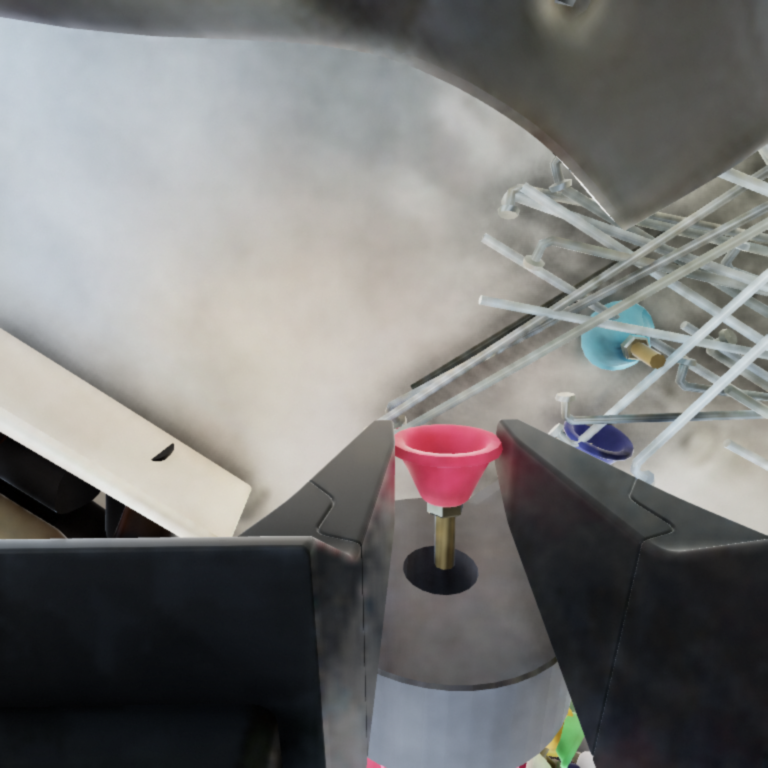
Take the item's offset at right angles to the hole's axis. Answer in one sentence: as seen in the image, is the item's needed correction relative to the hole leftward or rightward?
Its needed correction is leftward.

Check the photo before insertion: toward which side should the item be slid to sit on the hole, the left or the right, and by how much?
The left, 0.8 mm

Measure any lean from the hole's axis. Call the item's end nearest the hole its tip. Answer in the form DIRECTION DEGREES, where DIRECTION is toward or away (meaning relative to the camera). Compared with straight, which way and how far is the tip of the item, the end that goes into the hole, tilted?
toward 7

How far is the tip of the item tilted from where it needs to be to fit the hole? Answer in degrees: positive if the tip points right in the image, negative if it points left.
+3°

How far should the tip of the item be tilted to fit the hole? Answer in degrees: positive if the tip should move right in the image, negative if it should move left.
-3°

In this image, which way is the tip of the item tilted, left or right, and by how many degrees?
Right, 3 degrees

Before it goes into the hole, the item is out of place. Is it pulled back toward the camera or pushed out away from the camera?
Pulled back

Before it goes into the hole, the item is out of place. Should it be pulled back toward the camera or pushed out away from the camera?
Pushed out
